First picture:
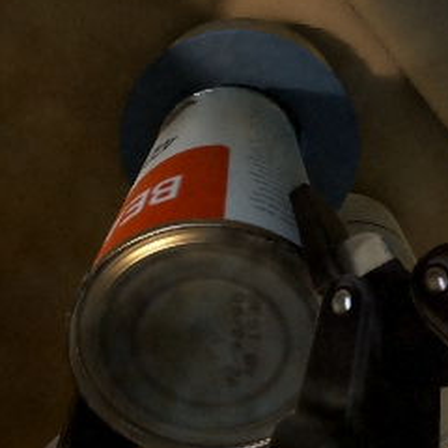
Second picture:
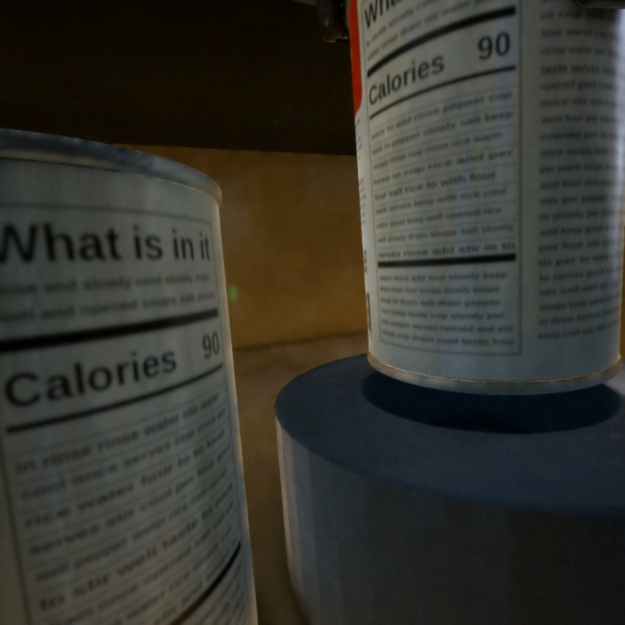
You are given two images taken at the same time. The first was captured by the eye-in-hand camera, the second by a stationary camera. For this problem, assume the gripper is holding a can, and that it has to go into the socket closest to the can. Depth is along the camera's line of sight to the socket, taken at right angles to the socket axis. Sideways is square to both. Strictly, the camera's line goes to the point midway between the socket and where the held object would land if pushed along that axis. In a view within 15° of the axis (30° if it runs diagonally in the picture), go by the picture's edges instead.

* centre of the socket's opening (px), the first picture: (236, 149)
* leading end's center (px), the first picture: (227, 154)
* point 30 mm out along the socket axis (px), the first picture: (232, 177)
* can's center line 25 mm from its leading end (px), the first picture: (225, 178)
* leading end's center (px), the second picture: (479, 353)
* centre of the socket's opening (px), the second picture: (474, 385)
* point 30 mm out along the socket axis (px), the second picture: (472, 295)
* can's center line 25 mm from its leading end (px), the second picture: (477, 280)
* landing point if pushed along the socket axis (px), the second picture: (479, 381)
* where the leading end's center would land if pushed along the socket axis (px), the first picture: (229, 146)
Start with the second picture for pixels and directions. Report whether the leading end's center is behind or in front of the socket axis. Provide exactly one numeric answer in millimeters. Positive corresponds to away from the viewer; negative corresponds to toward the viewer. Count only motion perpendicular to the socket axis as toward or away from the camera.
4
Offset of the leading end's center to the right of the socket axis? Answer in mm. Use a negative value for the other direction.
2
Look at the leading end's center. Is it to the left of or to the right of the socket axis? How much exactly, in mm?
right, 2 mm
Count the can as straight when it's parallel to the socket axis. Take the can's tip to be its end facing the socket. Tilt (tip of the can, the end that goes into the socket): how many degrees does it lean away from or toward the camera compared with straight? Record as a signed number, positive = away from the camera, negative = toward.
3°
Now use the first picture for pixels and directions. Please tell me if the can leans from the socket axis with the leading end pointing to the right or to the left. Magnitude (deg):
left, 3°
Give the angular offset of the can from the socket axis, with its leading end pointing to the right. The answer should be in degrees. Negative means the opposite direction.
-3
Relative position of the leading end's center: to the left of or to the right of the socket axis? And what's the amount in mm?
left, 4 mm
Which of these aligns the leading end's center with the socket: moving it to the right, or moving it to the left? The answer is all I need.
right
